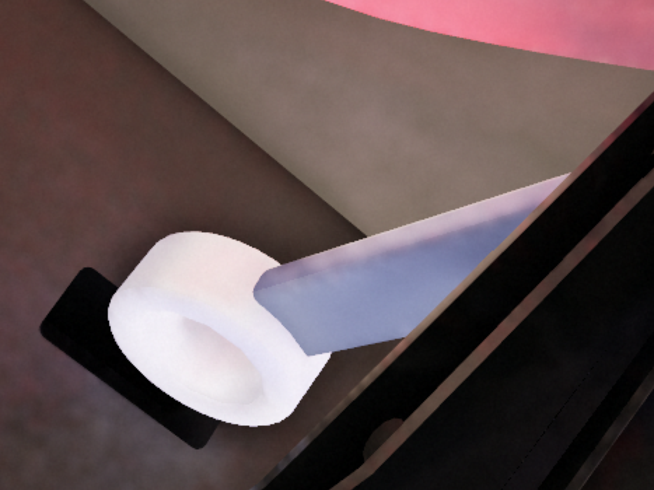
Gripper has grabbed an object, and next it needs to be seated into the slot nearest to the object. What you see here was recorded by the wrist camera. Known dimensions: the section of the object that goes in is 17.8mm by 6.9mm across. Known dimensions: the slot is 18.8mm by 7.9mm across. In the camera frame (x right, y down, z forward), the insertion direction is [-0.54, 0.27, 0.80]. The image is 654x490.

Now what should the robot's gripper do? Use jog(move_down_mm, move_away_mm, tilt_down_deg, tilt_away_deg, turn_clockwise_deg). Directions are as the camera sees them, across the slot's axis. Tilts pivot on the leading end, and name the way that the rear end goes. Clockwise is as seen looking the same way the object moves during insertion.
jog(0.3, -0.1, -4, -4, -2)
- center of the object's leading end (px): (162, 347)
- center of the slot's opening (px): (143, 358)
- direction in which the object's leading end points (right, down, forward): [-0.62, 0.23, 0.75]
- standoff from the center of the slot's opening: 3.8 mm
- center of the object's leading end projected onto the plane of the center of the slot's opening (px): (143, 355)
